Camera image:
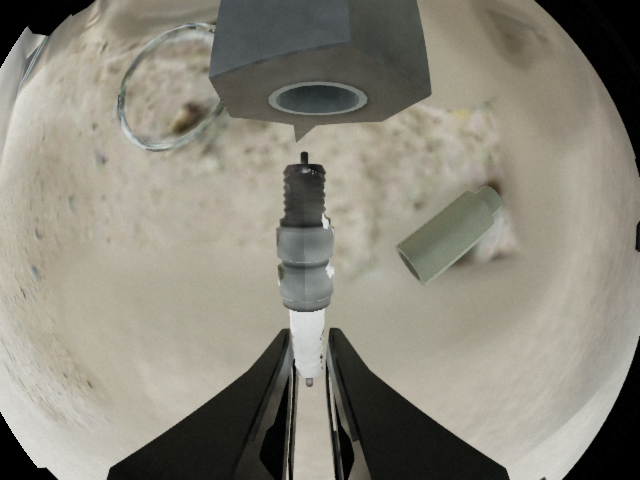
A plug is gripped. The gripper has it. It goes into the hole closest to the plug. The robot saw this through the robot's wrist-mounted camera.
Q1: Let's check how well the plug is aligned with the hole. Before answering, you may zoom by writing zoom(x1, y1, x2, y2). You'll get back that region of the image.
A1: zoom(130, 30, 500, 400)
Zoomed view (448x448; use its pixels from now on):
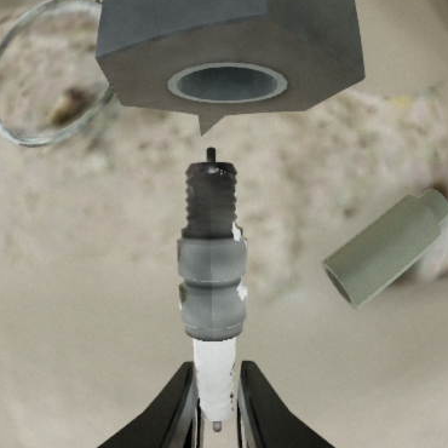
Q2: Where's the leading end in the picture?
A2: (211,146)
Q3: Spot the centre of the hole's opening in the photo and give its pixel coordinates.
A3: (227,86)
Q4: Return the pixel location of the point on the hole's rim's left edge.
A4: (176,87)
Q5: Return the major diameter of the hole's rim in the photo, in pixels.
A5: 101
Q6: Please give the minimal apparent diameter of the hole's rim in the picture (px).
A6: 34
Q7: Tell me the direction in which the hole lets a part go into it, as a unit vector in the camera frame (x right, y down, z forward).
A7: [-0.01, -0.98, -0.20]
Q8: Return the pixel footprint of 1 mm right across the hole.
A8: 4.6
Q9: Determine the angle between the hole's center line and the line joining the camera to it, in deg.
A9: 70
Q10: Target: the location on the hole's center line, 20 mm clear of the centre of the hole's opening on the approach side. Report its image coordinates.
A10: (227,174)
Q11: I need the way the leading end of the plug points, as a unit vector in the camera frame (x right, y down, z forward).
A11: [0.00, -0.98, -0.20]
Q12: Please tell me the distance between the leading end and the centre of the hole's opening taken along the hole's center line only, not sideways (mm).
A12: 12
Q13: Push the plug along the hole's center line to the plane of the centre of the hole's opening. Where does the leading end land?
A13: (210,101)
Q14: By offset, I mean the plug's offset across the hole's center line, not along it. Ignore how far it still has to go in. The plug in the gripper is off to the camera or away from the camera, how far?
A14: Away from the camera, 12 mm.
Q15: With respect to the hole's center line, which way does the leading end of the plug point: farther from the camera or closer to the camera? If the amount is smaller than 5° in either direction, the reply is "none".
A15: none
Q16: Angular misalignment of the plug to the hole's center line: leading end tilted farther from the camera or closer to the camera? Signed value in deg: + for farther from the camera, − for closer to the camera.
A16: 0
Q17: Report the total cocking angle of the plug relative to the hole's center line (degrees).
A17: 0
